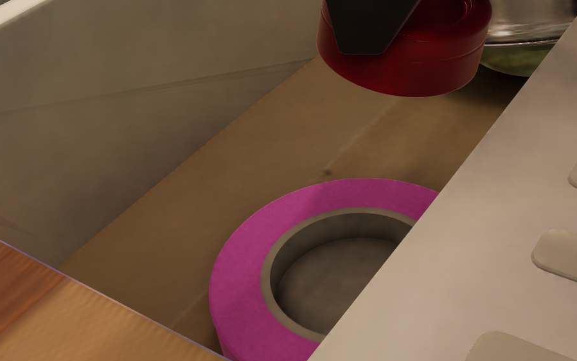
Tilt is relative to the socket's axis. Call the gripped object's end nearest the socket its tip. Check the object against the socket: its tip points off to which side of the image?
Left

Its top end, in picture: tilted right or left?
right

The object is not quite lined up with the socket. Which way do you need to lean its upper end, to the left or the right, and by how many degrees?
To the left, 13°

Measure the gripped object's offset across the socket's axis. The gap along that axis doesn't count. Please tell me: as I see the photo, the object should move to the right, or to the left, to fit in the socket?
To the left

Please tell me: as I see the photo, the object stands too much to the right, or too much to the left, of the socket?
Too much to the right

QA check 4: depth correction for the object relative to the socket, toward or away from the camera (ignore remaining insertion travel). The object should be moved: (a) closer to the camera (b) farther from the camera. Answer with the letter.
a

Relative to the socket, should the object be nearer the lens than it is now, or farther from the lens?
Nearer

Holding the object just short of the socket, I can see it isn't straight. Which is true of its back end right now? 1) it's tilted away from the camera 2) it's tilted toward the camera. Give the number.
2

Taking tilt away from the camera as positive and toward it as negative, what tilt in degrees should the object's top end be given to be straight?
+4°

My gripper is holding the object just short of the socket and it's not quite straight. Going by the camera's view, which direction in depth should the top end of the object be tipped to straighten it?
Away from the camera
